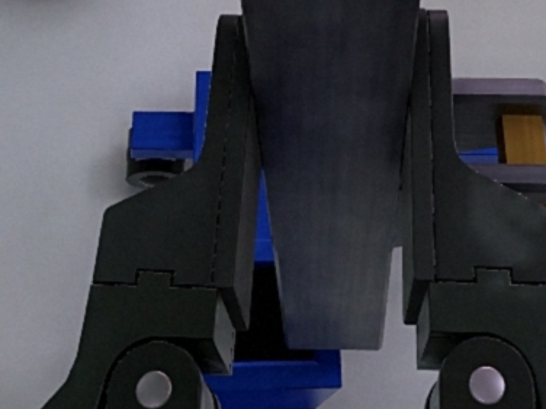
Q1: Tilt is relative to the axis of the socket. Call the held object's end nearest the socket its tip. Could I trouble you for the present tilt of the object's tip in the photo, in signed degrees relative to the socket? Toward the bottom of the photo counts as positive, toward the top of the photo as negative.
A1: +9°
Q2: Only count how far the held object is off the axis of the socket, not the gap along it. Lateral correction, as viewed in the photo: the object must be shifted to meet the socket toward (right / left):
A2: Left
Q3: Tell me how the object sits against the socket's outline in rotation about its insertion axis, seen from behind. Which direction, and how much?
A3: Clockwise, 4 degrees
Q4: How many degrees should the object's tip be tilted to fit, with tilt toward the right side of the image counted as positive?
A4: -9°
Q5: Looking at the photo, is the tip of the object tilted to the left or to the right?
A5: To the right.
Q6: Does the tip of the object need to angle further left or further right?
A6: Further left
